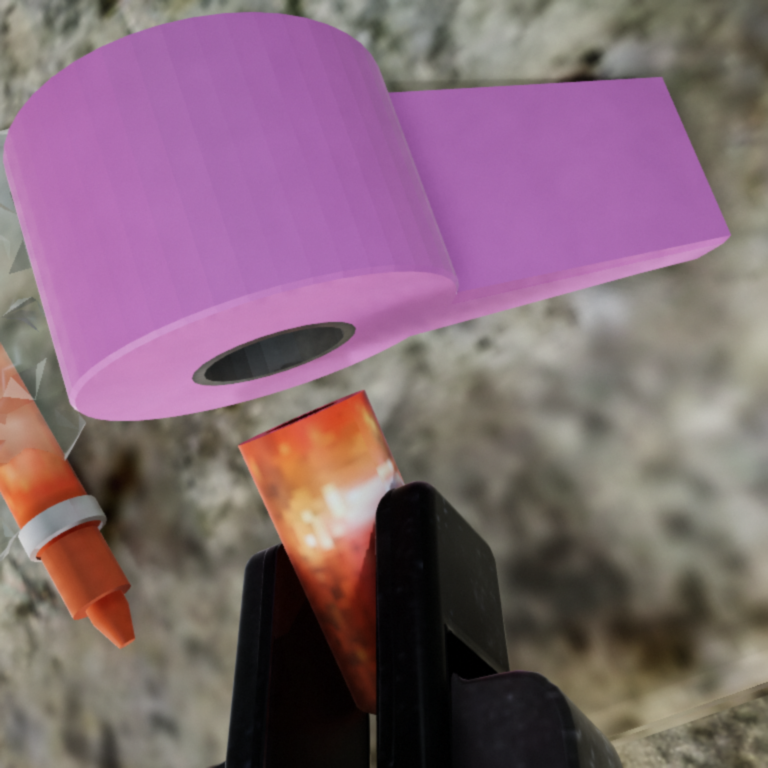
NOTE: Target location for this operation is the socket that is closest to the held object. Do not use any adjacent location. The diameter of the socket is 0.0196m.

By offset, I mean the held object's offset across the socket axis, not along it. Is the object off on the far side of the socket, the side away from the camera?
Yes

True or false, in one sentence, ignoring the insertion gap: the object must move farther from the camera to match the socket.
False, it must not move farther from the camera.

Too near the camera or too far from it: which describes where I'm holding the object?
Too far from it.

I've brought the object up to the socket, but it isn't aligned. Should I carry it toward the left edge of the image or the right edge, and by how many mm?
The left edge, 0.8 mm

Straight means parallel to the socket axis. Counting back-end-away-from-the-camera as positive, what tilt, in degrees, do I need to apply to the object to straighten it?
-10.2 degrees

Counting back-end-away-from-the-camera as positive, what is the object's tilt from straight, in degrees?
10.2 degrees

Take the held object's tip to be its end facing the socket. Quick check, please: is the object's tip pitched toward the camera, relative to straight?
Yes

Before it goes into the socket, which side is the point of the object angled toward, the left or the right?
It's angled toward the left.

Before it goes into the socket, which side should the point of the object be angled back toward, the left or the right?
It should be angled back toward the right.

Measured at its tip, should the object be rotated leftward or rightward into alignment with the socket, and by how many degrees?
Rightward, 5.6°
